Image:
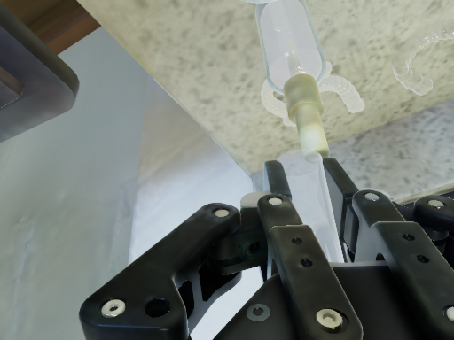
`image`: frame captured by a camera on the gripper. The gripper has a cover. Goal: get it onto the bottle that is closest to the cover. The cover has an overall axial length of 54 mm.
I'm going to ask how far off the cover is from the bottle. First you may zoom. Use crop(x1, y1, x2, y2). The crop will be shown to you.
crop(250, 120, 380, 250)
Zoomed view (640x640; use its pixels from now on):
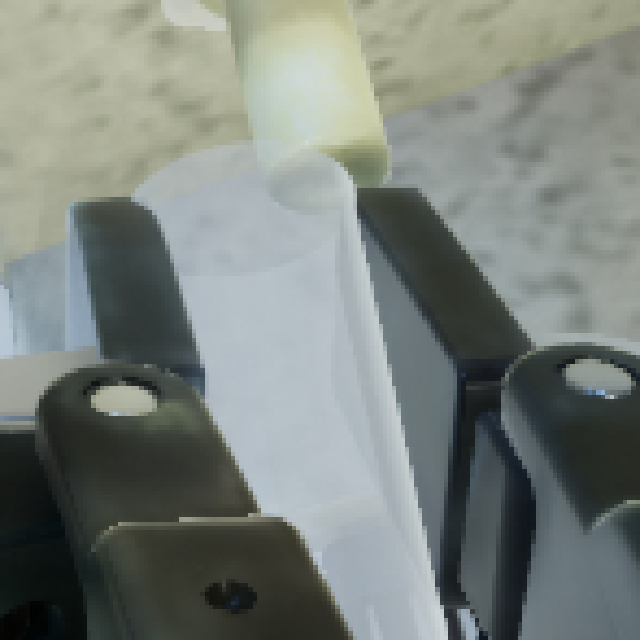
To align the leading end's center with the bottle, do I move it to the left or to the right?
Right
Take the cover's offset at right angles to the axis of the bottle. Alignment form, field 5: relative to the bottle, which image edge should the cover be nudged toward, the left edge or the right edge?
Right edge
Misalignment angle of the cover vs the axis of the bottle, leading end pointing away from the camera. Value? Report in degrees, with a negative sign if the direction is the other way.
-0.6
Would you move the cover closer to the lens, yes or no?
No
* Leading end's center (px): (237, 212)
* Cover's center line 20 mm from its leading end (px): (270, 400)
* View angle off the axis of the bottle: 53.9°
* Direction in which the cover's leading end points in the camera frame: [-0.03, -0.82, 0.58]
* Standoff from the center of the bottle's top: 4.4 mm
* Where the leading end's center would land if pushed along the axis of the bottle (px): (229, 175)
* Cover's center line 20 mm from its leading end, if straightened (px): (275, 398)
